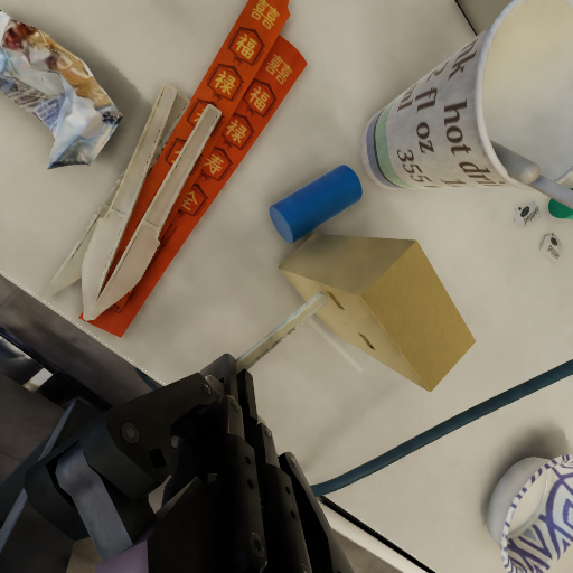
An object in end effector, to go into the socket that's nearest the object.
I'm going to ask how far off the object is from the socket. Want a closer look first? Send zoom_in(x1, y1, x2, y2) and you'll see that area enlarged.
zoom_in(230, 220, 350, 340)
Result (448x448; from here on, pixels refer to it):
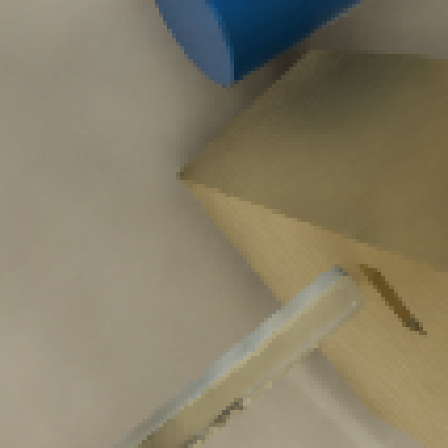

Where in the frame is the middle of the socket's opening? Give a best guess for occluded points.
(391, 299)

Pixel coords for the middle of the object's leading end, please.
(353, 282)

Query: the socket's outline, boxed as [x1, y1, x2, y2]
[354, 260, 430, 337]

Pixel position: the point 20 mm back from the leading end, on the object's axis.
(252, 366)

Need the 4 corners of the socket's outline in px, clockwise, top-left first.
(354, 260), (378, 270), (430, 337), (404, 326)

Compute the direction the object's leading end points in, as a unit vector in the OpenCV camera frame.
[0.77, -0.64, -0.02]

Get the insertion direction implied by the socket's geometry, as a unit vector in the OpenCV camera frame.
[0.72, -0.68, 0.16]

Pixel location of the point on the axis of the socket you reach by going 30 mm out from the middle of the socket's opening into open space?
(249, 440)

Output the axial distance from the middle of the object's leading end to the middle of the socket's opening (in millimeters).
2.0

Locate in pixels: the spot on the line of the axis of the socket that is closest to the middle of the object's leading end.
(382, 308)

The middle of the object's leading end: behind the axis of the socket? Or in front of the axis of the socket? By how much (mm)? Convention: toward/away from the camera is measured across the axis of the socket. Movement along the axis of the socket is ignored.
Hard to tell from this view: somewhere between 6.0 mm in front and 6.0 mm behind. I'd look again from closer, or from another side.

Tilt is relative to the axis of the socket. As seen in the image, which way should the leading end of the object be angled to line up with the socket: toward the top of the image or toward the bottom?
top

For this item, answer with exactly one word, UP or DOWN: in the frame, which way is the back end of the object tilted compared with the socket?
UP

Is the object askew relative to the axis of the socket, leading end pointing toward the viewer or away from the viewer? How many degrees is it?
9.7 deg toward

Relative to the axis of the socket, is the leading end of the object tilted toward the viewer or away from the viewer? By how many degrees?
9.7 deg toward

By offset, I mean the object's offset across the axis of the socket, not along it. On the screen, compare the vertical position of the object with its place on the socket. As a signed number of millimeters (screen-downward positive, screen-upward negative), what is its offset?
-5.8 mm

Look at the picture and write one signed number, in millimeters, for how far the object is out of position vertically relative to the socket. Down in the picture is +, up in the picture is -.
-5.8 mm

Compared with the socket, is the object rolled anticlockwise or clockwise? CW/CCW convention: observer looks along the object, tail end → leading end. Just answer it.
Clockwise

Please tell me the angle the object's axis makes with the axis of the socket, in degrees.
10.7
